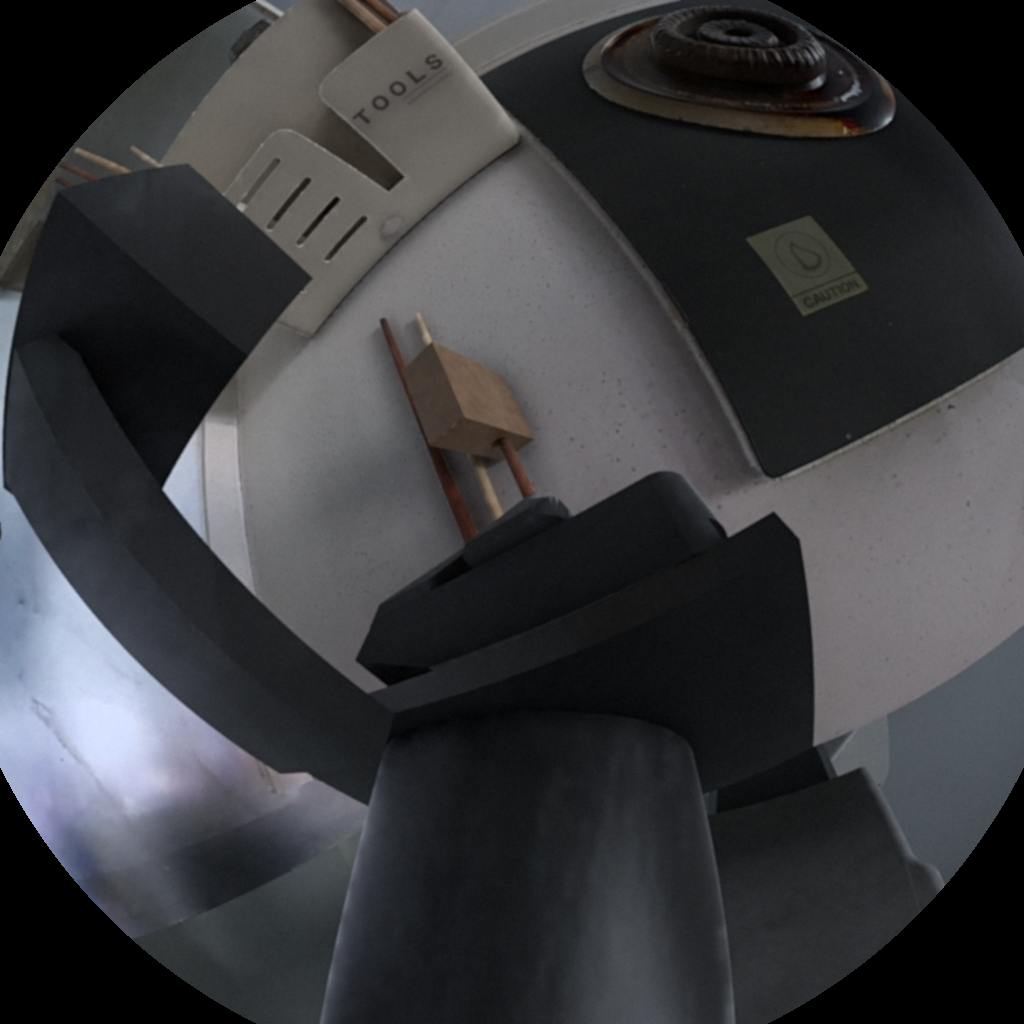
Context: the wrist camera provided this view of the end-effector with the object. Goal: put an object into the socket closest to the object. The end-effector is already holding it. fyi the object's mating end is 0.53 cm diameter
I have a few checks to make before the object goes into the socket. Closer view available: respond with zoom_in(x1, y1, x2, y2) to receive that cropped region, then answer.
zoom_in(470, 420, 570, 520)
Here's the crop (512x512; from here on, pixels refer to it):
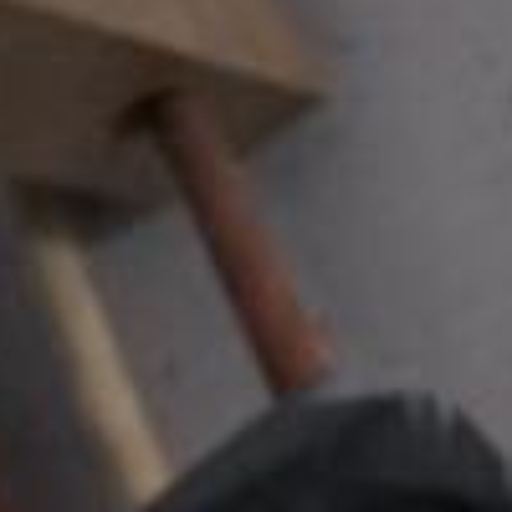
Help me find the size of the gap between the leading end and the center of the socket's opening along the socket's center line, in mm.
0.8
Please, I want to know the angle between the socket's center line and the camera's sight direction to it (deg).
66
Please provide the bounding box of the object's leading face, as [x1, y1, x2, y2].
[142, 88, 198, 122]
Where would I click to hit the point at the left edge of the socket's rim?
(107,134)
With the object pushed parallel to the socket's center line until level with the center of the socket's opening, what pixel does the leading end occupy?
(166,97)
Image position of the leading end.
(170,105)
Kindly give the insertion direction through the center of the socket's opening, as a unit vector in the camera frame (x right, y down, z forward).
[-0.39, -0.89, 0.25]
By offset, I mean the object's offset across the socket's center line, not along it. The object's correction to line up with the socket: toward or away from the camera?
Away
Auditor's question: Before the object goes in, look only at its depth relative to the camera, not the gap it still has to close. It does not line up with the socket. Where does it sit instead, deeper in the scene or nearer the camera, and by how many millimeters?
Nearer the camera, 1.7 mm
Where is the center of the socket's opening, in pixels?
(148,115)
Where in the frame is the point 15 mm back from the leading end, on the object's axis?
(246,267)
